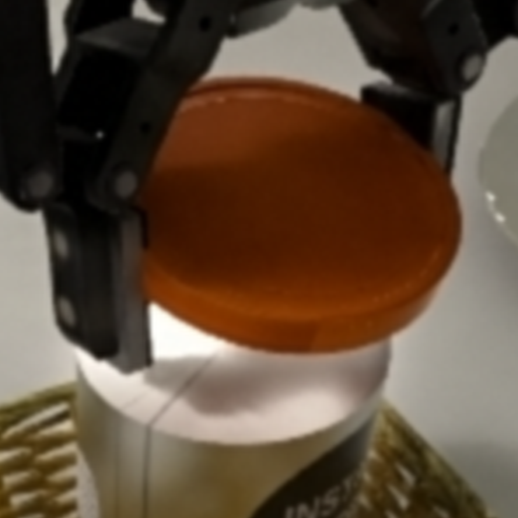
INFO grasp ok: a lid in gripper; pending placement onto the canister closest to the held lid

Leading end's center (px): x=269, y=224

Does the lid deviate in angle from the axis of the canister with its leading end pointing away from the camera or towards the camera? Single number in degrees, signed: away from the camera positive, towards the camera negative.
+6.6

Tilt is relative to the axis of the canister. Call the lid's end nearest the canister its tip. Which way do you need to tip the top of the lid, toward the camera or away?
away
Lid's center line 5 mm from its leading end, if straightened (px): x=272, y=204
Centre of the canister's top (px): x=230, y=338
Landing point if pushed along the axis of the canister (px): x=257, y=334
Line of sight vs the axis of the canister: 52.1°

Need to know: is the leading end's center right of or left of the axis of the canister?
Right

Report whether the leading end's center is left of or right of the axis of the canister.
Right
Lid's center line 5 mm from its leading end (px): x=276, y=206
